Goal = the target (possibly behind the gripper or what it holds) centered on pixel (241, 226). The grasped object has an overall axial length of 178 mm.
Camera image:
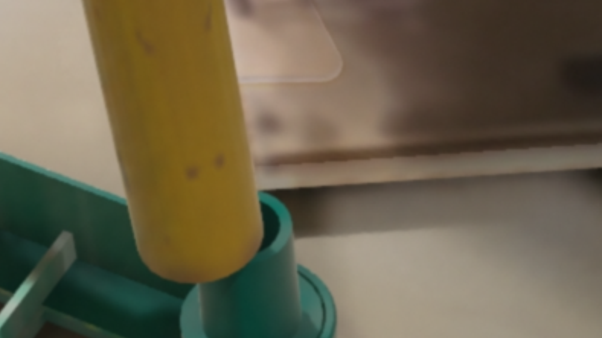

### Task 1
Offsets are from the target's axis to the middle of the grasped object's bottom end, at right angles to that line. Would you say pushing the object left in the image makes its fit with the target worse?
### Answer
Yes

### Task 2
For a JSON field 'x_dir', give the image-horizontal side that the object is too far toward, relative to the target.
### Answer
left

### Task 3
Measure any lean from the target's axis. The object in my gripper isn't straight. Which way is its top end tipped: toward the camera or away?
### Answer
Away from the camera.

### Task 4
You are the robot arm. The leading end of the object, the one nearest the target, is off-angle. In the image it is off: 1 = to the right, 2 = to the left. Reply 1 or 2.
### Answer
1

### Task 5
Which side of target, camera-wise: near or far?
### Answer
Near.
